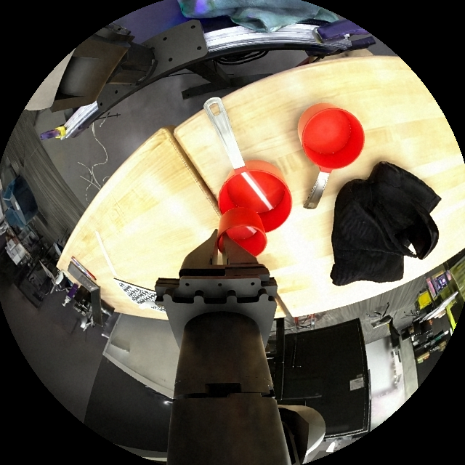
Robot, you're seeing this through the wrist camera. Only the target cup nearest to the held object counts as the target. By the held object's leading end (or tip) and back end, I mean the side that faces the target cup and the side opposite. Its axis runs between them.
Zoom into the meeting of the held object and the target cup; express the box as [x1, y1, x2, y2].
[160, 110, 350, 300]
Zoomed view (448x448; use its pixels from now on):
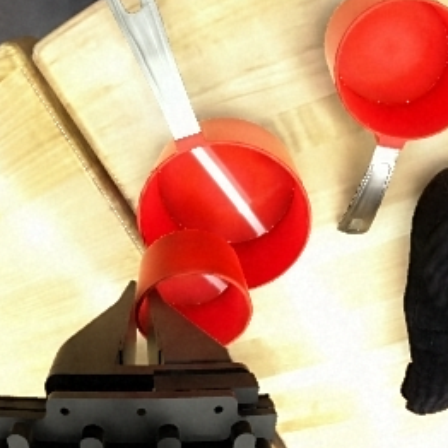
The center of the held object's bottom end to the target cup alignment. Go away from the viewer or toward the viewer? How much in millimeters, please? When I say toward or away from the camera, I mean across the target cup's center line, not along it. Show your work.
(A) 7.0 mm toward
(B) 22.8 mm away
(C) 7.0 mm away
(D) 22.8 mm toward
Leading end at (188, 269), target cup at (223, 225)
Gap along the axis ≈ 9.1 mm
Pushed straight in, it lands at (190, 258)
Its miss has a component of 37.1 px away from the viewer
Scale that way ≈ 1.63 px/mm
Offset = 37.1 / 1.63 = 22.8 mm
=> D
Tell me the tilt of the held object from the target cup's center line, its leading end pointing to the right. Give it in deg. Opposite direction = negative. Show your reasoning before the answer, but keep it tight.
Leading end at (188, 269)
30 mm back along its center line: (193, 310)
If it were straight, that would be at (182, 309)
The difference has a component of 11.0 px to the right
At about 2.21 px/mm, that's 11.0 / 2.21 = 5.0 mm
Its back end leans asin(5.0 / 30) = 10° that way, so its leading end points to the left
=> -10
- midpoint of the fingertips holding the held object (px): (142, 291)
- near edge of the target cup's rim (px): (234, 145)
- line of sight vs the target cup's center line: 31°
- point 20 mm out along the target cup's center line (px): (222, 248)
